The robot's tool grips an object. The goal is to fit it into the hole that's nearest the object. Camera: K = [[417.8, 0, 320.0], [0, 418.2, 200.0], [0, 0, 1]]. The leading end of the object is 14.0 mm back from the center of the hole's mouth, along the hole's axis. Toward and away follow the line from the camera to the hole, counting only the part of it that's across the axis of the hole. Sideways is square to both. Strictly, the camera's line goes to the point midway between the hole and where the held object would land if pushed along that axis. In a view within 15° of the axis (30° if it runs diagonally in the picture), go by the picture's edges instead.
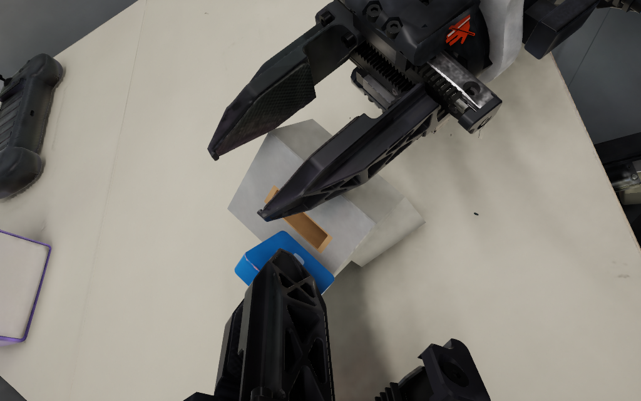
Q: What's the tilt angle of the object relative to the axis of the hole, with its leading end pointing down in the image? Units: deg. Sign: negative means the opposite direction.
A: 1
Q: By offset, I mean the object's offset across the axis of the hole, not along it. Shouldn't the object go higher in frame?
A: Yes
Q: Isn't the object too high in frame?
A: No
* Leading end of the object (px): (304, 259)
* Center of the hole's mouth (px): (297, 219)
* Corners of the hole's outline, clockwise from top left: (277, 189), (328, 235), (317, 249), (268, 203)
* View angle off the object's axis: 36°
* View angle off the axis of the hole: 38°
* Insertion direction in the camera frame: [0.47, -0.29, 0.83]
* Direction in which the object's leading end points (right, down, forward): [0.42, -0.24, 0.87]
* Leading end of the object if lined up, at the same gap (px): (281, 229)
